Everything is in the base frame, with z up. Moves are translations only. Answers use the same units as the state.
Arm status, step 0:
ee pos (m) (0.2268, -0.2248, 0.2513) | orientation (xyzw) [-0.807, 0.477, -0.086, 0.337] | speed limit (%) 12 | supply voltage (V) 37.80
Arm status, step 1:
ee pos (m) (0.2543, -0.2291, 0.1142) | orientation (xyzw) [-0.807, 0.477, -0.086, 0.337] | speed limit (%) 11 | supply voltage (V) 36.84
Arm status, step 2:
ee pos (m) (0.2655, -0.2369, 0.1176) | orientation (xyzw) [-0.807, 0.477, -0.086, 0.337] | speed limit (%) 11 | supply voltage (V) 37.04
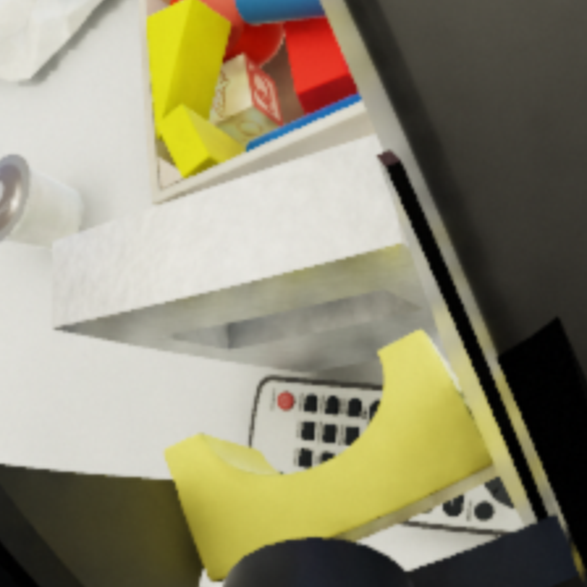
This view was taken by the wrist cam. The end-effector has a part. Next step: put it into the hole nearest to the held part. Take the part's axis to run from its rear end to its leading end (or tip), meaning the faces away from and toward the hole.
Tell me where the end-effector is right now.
(0.2655, -0.2369, 0.1176)
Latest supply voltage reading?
37.04 V
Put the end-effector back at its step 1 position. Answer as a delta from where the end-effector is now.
(-0.0112, 0.0078, -0.0034)
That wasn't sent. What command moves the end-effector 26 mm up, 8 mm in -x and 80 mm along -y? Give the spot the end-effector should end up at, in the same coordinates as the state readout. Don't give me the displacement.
(0.2575, -0.3169, 0.1436)
